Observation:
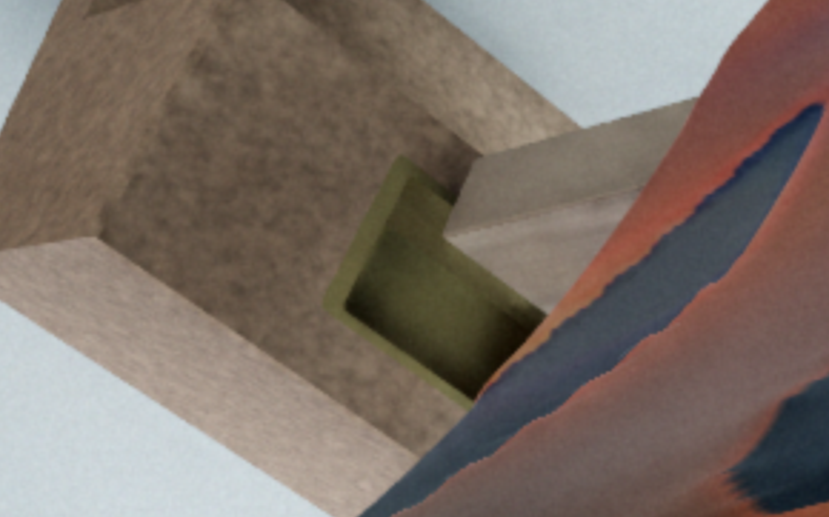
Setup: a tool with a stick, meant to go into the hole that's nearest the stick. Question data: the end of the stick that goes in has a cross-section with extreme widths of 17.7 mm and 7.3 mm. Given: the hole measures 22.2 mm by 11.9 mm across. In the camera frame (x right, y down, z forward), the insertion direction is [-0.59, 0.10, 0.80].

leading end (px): [538, 258]
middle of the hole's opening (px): [482, 318]
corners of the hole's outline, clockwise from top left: [410, 174], [613, 327], [553, 458], [341, 308]
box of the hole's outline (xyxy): [341, 174, 613, 458]
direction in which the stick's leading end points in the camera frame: [-0.63, 0.17, 0.76]
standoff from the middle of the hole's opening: 2 mm
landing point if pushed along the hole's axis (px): [524, 260]

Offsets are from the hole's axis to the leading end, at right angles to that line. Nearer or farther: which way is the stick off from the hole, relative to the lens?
Farther

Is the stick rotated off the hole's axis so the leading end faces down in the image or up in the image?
down
